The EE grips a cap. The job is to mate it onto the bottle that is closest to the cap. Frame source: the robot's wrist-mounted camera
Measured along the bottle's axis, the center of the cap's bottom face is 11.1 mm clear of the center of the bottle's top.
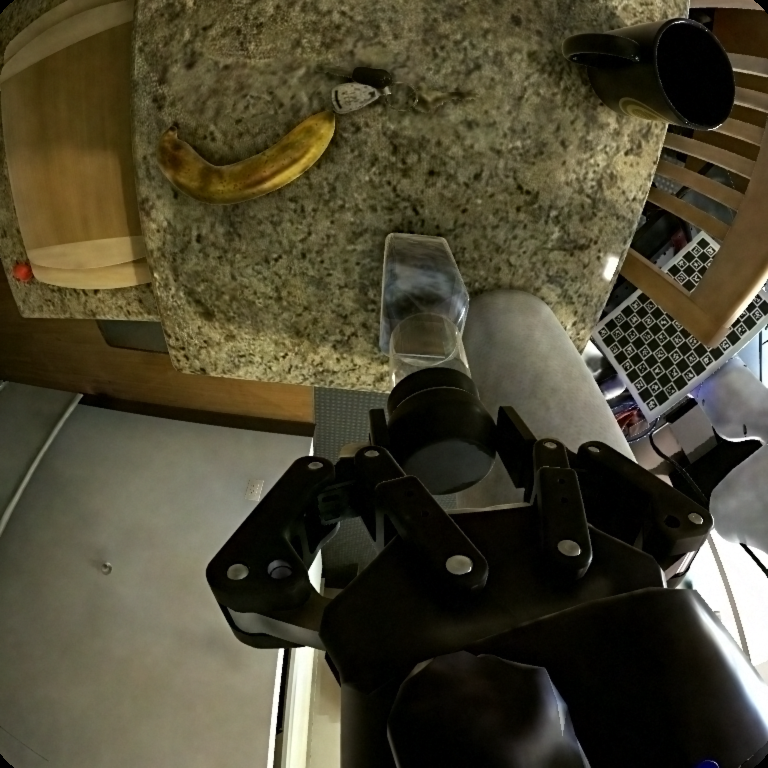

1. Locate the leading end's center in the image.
x=433, y=404

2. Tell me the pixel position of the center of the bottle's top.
x=431, y=386

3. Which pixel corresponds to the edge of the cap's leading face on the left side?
x=387, y=411

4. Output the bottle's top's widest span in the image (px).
80 px

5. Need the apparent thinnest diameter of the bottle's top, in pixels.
60 px

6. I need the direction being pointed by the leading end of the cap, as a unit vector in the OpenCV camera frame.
[-0.04, -0.63, 0.77]

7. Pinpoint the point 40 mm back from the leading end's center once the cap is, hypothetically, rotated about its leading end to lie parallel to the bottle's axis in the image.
x=440, y=467

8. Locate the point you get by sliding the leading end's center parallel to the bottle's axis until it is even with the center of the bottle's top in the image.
x=431, y=389

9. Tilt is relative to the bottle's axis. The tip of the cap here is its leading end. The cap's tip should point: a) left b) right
b

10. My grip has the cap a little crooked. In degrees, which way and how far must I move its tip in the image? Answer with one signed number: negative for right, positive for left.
-4°

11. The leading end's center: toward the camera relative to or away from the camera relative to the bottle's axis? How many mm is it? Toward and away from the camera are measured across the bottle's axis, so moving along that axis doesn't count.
away, 2 mm

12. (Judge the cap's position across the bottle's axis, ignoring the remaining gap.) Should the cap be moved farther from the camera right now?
No
